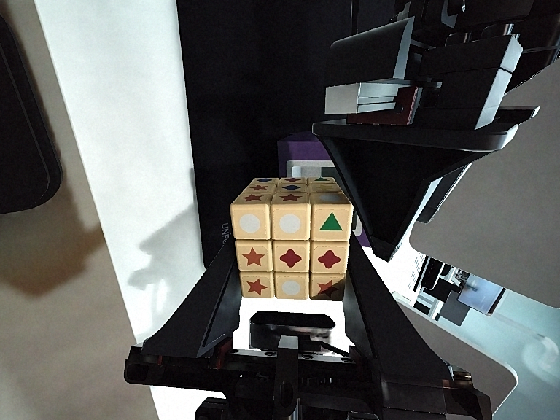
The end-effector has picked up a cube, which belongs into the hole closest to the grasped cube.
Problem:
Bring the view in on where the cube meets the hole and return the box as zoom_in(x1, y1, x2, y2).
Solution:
zoom_in(190, 90, 410, 310)
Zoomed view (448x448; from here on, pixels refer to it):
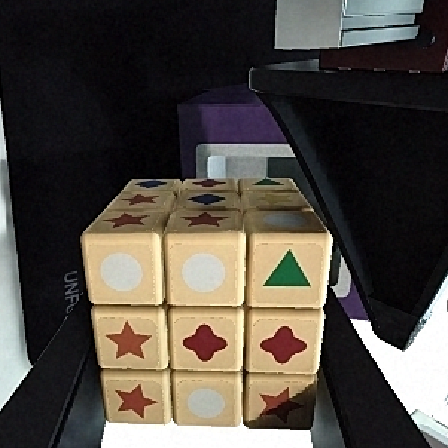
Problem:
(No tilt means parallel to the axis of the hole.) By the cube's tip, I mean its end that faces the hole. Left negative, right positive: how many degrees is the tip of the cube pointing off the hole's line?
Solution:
-11°
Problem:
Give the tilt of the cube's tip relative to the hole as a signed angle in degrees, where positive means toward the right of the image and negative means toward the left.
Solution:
-11°
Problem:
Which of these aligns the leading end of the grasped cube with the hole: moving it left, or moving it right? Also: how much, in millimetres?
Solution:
right, 18.9 mm
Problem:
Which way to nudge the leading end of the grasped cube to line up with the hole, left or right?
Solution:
right
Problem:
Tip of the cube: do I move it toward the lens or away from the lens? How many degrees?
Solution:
Toward the lens, 8°
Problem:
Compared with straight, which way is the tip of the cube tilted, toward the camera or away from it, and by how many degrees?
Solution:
Away from the camera, 8°
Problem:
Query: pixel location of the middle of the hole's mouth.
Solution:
(273, 223)
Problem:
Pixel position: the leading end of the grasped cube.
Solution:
(210, 252)
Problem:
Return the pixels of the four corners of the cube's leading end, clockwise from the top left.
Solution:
(130, 178), (292, 176), (282, 318), (141, 315)
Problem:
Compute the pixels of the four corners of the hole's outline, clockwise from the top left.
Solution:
(207, 155), (354, 158), (337, 287), (210, 273)
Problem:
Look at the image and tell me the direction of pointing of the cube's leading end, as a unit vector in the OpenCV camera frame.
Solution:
[0.09, -0.38, 0.92]
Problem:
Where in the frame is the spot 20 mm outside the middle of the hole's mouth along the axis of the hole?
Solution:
(267, 242)
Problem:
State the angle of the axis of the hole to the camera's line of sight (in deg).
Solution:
24 deg
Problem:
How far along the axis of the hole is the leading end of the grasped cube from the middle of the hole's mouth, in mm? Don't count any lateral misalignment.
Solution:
37.8 mm
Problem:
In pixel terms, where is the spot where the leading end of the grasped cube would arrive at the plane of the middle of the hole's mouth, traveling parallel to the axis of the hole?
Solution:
(231, 215)
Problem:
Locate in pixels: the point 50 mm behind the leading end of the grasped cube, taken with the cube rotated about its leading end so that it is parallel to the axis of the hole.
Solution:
(164, 333)
